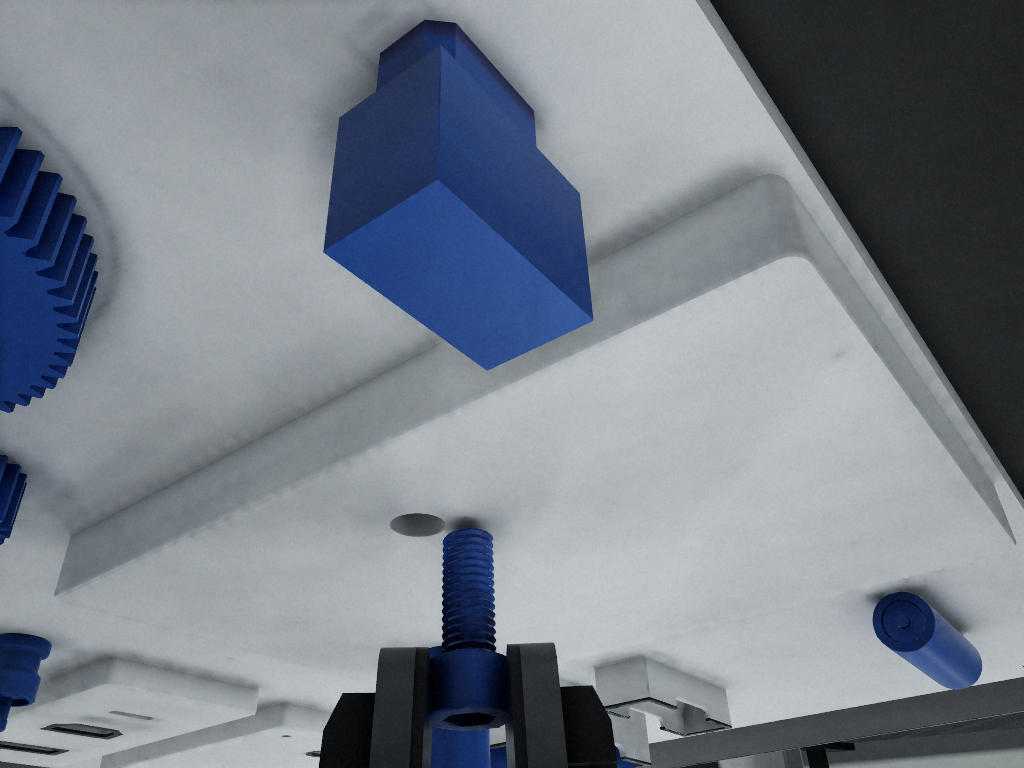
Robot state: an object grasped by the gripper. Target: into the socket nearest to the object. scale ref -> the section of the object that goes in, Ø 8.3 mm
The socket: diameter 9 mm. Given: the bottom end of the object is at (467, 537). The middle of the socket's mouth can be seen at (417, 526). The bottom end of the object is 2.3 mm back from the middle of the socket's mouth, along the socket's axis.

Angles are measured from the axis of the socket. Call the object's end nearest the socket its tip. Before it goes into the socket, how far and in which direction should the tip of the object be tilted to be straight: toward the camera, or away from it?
2.3° toward the camera

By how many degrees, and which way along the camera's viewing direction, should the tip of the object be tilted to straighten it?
2.3° toward the camera

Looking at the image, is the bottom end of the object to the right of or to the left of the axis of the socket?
right
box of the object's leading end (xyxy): [442, 526, 493, 548]
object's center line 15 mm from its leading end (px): (467, 627)
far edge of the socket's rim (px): (418, 537)
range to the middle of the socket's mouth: 14.2 cm
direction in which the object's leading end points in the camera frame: [-0.03, -0.80, 0.59]
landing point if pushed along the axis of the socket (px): (467, 524)
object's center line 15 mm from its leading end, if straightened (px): (468, 628)
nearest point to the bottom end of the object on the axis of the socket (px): (417, 539)
